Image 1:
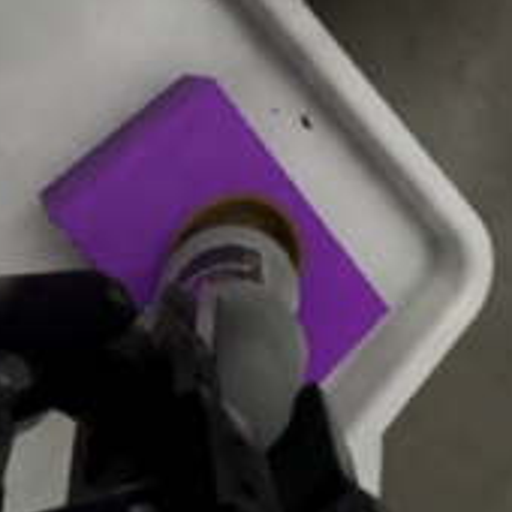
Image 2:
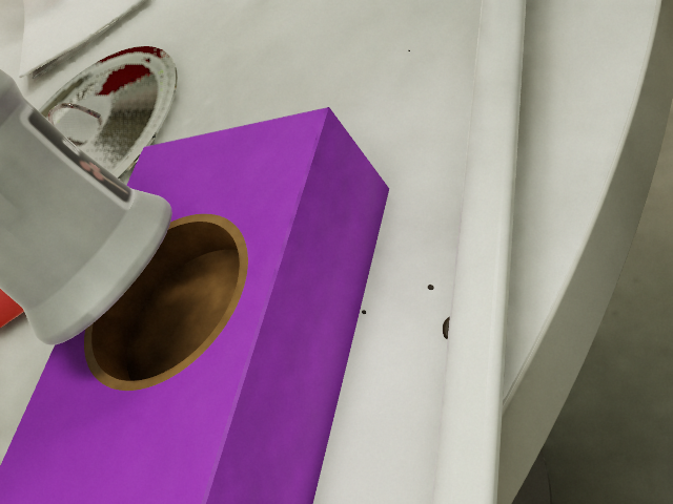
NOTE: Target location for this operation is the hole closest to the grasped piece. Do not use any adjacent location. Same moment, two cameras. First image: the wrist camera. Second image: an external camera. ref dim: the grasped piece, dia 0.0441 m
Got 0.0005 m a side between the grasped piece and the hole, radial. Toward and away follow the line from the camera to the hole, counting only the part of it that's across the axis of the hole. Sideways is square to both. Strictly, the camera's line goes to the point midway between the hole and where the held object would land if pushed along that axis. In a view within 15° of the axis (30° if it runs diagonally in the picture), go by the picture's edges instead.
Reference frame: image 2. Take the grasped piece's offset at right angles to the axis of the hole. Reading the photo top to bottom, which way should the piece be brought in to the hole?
Toward the top
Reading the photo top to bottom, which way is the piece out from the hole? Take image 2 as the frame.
Toward the bottom
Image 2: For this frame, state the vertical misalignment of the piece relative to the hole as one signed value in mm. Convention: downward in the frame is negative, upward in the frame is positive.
-3.3 mm
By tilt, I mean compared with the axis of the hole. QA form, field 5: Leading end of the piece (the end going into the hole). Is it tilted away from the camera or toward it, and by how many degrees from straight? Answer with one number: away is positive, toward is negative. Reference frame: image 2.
-18°
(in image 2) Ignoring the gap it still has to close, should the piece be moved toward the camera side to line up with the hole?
Yes
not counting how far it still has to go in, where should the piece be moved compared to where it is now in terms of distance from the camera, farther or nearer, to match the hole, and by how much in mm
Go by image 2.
nearer, 7.2 mm
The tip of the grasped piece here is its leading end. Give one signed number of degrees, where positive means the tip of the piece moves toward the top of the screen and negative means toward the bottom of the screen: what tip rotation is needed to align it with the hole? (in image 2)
2
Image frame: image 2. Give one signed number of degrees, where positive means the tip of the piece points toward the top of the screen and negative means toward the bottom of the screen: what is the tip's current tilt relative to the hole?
-2
